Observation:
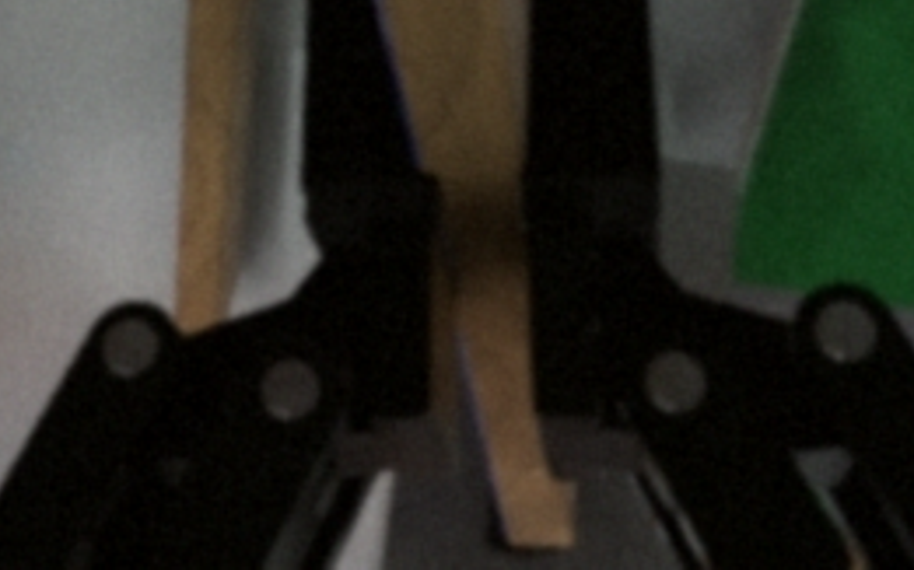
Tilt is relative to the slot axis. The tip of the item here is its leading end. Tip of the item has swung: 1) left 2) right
2
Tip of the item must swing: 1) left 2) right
1
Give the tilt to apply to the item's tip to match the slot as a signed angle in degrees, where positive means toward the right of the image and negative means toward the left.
-9°
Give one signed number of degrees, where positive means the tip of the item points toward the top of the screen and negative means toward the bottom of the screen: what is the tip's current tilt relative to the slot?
-14
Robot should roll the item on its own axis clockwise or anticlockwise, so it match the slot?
clockwise
